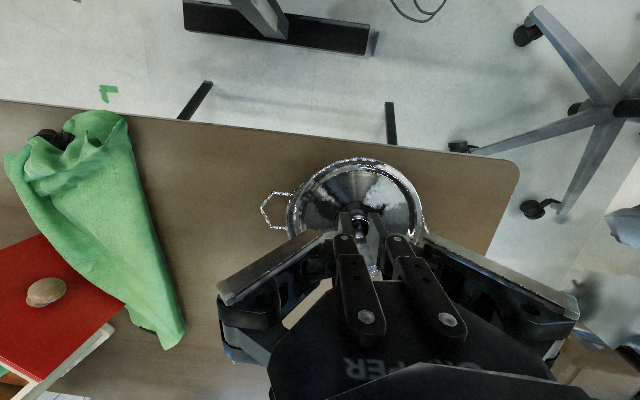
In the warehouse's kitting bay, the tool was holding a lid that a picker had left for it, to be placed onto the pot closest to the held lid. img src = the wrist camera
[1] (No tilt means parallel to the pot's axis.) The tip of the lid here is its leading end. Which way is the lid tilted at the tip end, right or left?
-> Left
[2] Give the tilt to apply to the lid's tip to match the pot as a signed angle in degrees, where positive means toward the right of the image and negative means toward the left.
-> +2°
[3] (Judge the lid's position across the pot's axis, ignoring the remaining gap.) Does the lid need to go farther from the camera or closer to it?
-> Farther from the camera, by 6.7 mm.
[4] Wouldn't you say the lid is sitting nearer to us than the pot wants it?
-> Yes
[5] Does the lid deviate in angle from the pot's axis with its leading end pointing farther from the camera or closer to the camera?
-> farther
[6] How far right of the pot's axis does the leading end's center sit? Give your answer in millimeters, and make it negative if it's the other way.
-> 10.3
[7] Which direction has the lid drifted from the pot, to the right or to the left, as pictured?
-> It has drifted to the right.
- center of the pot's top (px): (344, 224)
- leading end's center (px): (356, 221)
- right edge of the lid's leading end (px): (421, 214)
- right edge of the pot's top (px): (406, 218)
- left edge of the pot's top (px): (286, 230)
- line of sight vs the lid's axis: 20°
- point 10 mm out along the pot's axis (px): (344, 230)
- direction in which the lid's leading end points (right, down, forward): [0.06, -0.25, 0.97]
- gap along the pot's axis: 10.0 mm
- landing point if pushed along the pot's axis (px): (355, 216)
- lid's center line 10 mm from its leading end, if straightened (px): (357, 227)
